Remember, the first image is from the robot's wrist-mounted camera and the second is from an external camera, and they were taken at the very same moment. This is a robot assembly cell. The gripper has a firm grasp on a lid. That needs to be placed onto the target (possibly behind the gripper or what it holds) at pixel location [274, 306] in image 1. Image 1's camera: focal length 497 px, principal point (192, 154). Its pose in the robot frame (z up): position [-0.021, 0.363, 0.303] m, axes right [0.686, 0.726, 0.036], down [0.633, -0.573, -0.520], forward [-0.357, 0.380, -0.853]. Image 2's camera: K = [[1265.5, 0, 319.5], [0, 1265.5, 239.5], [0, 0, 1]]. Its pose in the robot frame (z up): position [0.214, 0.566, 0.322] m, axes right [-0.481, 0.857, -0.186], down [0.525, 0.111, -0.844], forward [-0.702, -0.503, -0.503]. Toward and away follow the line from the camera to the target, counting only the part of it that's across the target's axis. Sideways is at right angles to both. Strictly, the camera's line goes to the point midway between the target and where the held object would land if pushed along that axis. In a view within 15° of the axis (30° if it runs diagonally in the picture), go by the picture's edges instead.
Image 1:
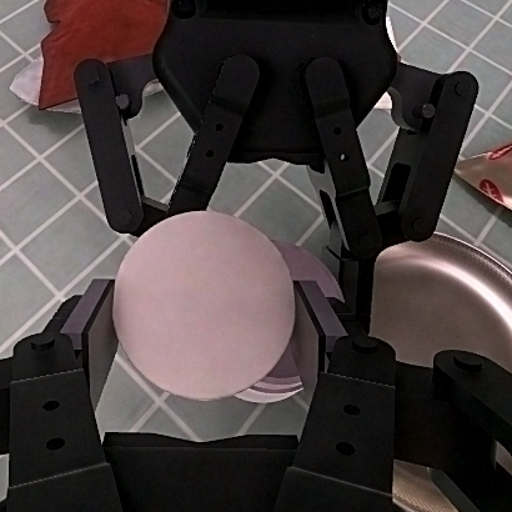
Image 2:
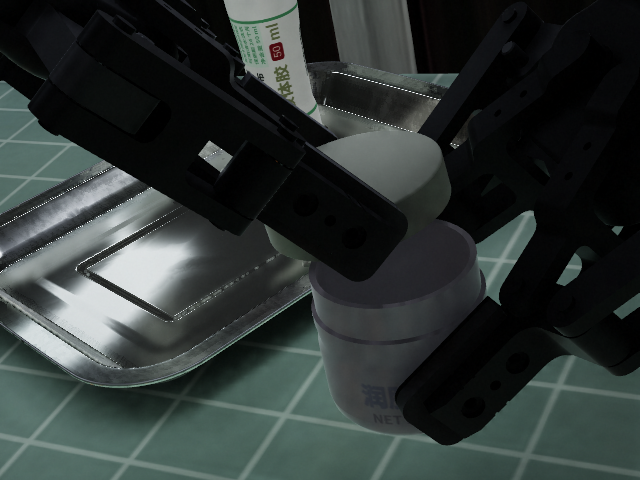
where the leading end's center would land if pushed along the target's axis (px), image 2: (361, 223)

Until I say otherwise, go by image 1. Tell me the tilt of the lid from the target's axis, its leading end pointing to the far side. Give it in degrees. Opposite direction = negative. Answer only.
6

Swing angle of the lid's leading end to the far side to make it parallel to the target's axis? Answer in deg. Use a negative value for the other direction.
-6
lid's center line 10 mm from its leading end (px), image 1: (203, 298)
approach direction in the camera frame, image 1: [-0.04, 0.52, 0.85]

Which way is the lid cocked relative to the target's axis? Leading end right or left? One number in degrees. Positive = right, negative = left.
1

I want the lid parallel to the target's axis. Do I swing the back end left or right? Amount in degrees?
1° right
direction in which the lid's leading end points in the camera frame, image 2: [0.28, 0.84, 0.46]
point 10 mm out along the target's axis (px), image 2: (385, 227)
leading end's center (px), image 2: (359, 210)
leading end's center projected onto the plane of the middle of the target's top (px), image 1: (203, 308)
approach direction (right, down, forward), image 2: [0.19, 0.84, 0.50]
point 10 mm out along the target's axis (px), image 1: (280, 297)
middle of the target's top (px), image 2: (391, 259)

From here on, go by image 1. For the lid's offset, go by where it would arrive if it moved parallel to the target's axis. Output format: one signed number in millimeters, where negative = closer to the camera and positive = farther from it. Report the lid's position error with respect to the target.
-10.8

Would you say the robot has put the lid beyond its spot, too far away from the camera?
No
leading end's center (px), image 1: (203, 304)

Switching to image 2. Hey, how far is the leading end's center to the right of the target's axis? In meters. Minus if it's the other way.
-0.0061

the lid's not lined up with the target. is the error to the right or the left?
to the left
